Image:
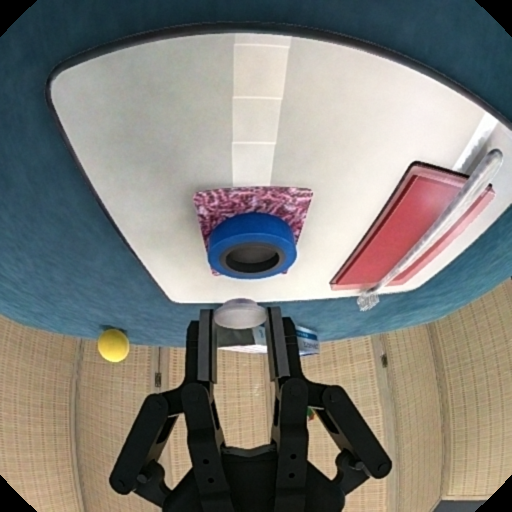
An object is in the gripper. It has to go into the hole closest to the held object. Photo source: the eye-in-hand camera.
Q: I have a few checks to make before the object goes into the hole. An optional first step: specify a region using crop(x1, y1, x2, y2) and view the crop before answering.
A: crop(200, 220, 320, 340)
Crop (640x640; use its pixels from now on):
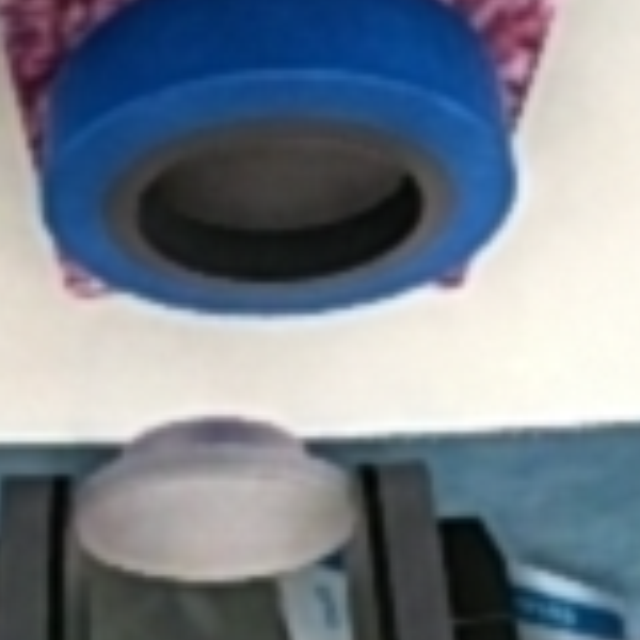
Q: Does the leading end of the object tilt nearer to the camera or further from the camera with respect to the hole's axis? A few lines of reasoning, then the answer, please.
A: If it were straight, the object would be seen about 71° from end-on
It's seen about 65° from end-on
Its back end leans 71 - 65 = 6° nearer to the camera, so its leading end points further from the camera
Answer: further
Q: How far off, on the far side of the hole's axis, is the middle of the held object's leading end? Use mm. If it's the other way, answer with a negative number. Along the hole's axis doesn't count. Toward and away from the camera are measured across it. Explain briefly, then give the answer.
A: Leading end at (213, 458), hole at (280, 217)
Gap along the axis ≈ 22.8 mm
Pushed straight in, it lands at (208, 263)
Its miss has a component of 44.3 px further from the camera
Scale that way ≈ 4.45 px/mm
Offset = 44.3 / 4.45 = 10.0 mm
Answer: 10.0
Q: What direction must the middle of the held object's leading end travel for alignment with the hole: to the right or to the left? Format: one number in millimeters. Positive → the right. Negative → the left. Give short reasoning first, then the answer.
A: Leading end at (213, 458), hole at (280, 217)
Gap along the axis ≈ 22.8 mm
Pushed straight in, it lands at (208, 263)
Its miss has a component of 72.8 px to the left
Scale that way ≈ 9.26 px/mm
Offset = 72.8 / 9.26 = 7.9 mm
Answer: 7.9
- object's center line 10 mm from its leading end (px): (217, 548)
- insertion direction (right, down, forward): [-0.05, -0.86, 0.51]
